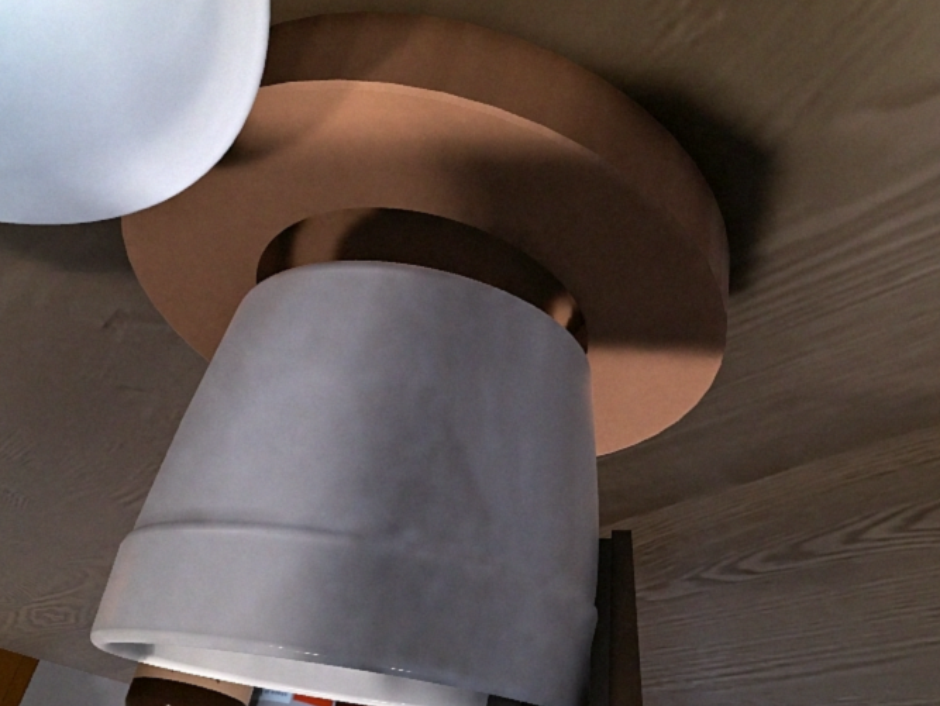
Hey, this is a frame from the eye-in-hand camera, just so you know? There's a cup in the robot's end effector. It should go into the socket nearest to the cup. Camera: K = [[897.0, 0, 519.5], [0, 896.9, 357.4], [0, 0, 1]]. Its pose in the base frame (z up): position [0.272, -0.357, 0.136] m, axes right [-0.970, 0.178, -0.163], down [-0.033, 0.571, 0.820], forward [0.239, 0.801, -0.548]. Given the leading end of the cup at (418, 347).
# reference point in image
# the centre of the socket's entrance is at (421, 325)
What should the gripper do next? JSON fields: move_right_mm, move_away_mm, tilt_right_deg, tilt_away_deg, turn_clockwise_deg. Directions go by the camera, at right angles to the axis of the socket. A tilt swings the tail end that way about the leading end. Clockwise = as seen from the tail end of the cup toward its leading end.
{"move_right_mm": -0.6, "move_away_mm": 18.5, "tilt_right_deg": -4, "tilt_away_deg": -8, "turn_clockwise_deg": 0}
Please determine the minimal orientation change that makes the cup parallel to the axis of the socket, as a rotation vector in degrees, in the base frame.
[8, 0, 0]
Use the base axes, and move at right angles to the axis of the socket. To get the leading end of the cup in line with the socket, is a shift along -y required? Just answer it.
no
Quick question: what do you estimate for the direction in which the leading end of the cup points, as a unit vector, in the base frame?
[0.00, -0.15, -0.99]
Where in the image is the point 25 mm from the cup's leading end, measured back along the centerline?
(394, 464)
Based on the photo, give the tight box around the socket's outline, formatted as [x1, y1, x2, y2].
[257, 207, 587, 412]
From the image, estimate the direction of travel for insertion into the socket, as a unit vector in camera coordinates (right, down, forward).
[0.16, -0.82, 0.55]
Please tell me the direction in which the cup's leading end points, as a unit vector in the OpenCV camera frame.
[0.13, -0.90, 0.42]
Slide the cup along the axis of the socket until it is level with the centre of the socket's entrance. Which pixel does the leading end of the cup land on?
(437, 279)
